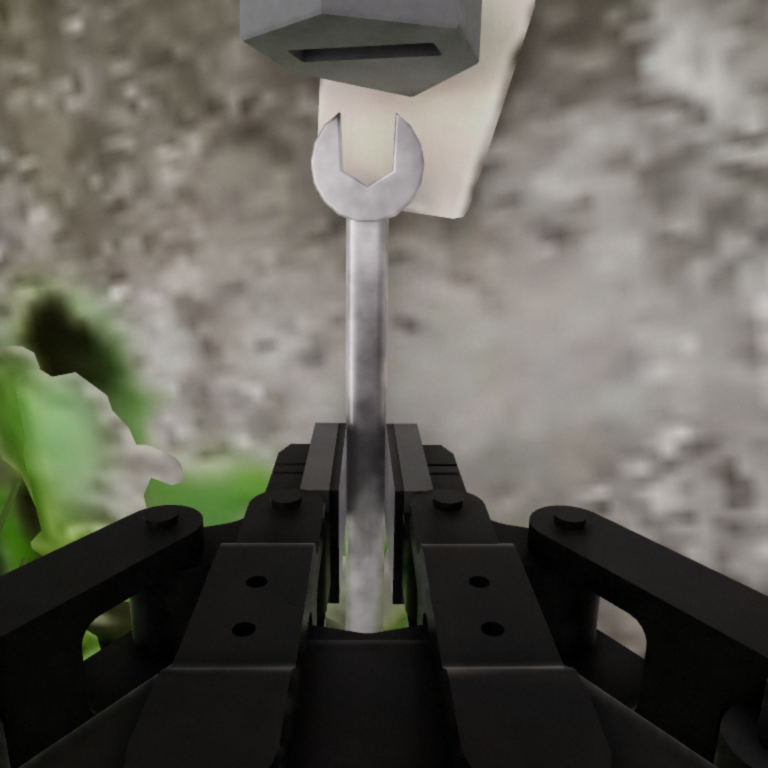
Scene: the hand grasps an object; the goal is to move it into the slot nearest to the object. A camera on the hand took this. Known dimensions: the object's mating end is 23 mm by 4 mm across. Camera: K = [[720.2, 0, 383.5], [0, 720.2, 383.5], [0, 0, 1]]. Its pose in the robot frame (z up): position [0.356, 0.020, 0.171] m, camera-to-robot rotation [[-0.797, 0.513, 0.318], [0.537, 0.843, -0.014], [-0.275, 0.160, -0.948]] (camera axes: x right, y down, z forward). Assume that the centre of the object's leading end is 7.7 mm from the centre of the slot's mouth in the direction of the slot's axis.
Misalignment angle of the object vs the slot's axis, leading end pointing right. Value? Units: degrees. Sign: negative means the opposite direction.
-0.9
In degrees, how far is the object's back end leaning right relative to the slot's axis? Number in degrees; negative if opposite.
0.9
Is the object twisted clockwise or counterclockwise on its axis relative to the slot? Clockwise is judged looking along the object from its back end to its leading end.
clockwise
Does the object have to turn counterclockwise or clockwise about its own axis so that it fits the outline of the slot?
counterclockwise
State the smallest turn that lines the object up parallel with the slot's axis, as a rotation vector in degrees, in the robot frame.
[2, -1, 0]
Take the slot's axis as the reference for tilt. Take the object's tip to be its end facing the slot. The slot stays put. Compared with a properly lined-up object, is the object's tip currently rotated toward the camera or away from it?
The tip is rotated 1.8° toward the camera.
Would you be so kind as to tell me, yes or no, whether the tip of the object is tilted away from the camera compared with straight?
No
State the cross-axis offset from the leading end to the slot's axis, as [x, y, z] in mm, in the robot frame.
[-2.7, 1.9, 13.5]
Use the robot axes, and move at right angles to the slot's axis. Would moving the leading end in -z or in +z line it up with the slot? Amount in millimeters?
13 mm +z
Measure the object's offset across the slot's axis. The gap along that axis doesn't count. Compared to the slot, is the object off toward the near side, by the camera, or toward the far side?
Toward the far side, 14 mm.
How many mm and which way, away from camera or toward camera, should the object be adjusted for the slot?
14 mm toward the camera.
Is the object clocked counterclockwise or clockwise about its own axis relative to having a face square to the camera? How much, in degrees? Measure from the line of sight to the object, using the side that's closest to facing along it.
1.4° counterclockwise
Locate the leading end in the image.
(368, 113)
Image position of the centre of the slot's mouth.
(364, 52)
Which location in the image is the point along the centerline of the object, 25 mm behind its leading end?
(367, 240)
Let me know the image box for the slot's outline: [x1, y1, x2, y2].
[286, 42, 442, 62]
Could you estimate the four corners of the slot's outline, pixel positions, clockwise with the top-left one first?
(286, 50), (433, 42), (442, 55), (302, 62)
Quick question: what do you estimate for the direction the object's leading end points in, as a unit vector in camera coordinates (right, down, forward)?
[0.01, -0.98, -0.21]
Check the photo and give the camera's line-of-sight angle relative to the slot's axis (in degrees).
75.4
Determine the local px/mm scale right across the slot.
5.6
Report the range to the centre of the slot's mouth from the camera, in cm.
14.2 cm
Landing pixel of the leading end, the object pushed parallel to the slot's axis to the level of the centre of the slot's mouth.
(369, 72)
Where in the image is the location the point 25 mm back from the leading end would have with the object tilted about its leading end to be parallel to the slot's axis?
(365, 240)
